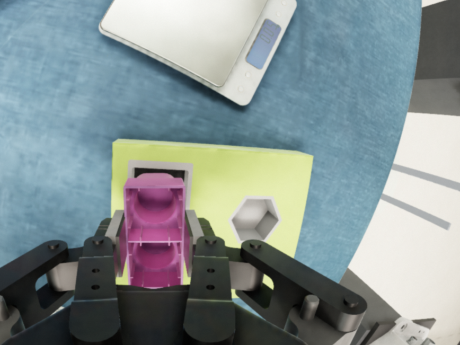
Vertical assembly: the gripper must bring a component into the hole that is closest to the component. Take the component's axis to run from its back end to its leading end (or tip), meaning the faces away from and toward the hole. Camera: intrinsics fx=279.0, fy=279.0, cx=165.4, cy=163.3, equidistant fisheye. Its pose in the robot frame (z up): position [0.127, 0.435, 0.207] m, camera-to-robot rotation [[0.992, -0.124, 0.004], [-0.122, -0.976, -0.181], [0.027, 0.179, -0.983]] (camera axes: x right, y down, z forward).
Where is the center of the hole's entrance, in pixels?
(157, 217)

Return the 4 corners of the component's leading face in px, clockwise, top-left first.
(133, 173), (177, 172), (176, 255), (136, 255)

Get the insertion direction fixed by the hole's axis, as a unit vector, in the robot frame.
[0.00, 0.00, -1.00]

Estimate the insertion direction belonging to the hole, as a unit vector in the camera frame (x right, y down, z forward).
[-0.03, -0.18, 0.98]

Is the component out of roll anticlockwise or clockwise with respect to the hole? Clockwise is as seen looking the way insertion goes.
anticlockwise

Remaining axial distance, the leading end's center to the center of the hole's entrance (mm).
7.0 mm

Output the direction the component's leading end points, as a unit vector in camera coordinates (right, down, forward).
[-0.03, -0.17, 0.98]

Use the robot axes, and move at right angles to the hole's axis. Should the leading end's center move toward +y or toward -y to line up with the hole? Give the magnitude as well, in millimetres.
3.3 mm -y

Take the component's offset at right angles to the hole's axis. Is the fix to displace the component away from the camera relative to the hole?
Yes

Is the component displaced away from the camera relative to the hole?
No

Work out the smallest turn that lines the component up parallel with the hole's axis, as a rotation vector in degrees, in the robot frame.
[0, 0, 0]

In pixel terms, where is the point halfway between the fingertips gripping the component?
(155, 230)

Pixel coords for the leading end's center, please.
(155, 216)

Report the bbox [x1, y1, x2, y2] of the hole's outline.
[129, 167, 188, 261]

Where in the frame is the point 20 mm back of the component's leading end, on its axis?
(155, 228)

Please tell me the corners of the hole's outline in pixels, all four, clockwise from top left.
(132, 167), (188, 170), (180, 261), (129, 258)

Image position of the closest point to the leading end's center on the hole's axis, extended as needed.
(157, 221)

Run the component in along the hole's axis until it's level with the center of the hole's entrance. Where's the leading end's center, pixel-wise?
(155, 213)

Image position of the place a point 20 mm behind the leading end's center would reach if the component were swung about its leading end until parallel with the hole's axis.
(155, 228)
